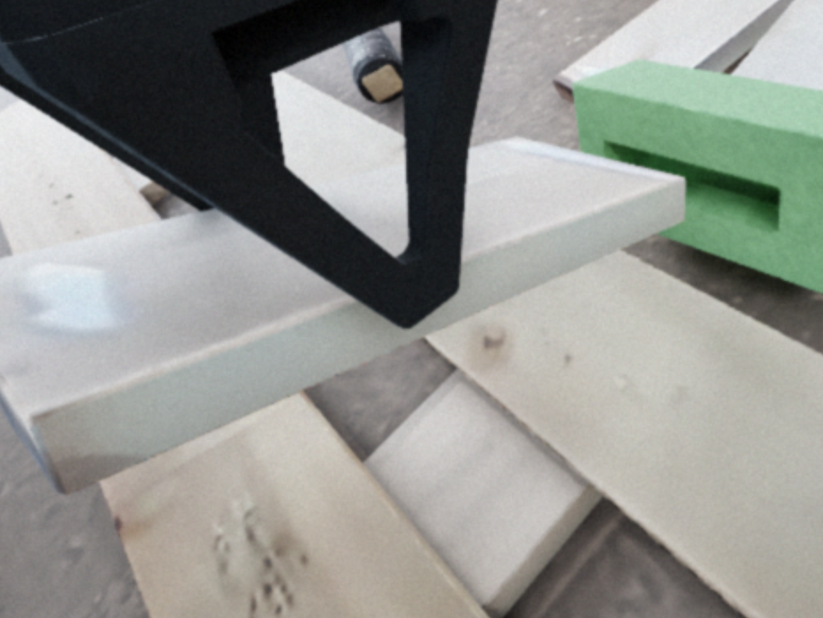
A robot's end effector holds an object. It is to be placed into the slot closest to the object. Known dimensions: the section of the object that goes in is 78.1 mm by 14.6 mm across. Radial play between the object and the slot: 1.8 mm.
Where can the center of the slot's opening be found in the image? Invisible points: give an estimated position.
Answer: [684, 184]

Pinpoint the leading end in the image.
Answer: [596, 175]

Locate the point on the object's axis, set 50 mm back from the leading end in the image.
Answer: [474, 214]

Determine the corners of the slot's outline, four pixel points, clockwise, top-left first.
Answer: [603, 139], [780, 187], [778, 235], [607, 181]

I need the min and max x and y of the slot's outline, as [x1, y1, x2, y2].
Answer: [603, 139, 780, 235]

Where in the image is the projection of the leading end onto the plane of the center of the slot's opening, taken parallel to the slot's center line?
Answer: [656, 145]

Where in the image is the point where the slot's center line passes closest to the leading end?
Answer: [626, 217]

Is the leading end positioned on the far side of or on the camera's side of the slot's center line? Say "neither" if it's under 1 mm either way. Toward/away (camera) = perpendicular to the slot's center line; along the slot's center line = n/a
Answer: Far side

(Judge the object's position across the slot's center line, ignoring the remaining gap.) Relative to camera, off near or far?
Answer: Far

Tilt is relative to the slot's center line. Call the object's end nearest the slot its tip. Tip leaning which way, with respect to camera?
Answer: Away from the camera.

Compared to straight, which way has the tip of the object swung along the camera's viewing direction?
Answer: Away from the camera

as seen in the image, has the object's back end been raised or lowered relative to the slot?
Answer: it's been raised.

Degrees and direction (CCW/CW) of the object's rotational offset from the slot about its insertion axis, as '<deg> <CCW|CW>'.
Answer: 2 CCW

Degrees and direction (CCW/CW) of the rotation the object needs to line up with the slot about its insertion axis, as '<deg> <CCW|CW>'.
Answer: 2 CW
